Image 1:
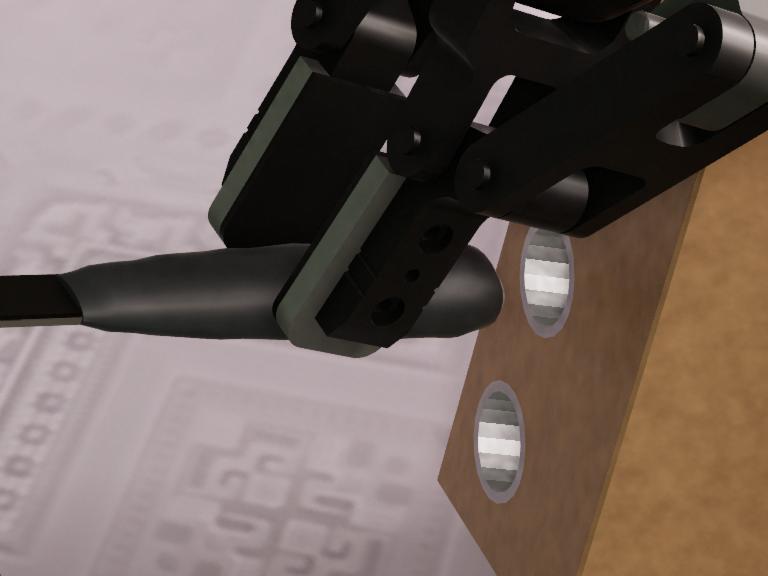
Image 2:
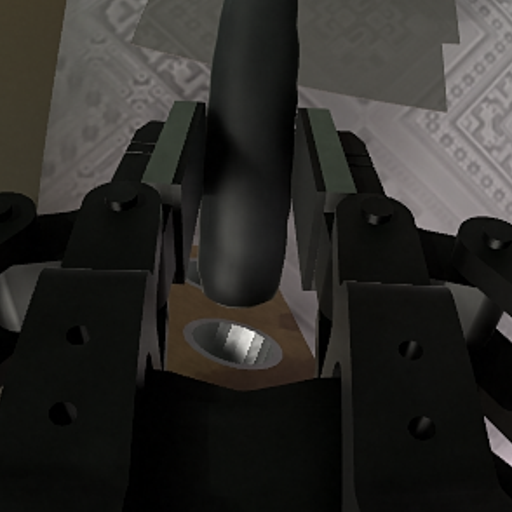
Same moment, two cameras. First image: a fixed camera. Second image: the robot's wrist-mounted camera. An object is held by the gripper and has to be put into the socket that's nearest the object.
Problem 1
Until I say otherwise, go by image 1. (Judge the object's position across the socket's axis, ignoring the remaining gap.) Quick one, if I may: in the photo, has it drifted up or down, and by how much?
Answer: Down, 3 mm
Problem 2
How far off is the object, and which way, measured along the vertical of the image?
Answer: 3 mm toward the bottom
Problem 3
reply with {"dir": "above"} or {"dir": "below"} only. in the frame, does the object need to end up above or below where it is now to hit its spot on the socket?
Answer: {"dir": "above"}
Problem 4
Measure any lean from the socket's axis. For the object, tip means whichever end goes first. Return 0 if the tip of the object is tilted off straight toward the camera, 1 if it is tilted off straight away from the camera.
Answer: 1
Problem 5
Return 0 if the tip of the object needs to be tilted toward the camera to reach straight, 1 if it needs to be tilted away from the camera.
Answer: 0
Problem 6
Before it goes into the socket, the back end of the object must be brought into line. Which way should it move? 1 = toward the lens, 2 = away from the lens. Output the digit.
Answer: 2
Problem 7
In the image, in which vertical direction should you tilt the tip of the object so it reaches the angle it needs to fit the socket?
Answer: Down
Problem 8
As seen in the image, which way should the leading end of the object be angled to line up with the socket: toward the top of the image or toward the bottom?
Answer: bottom
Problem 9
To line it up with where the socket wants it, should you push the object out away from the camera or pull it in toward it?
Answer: Push out
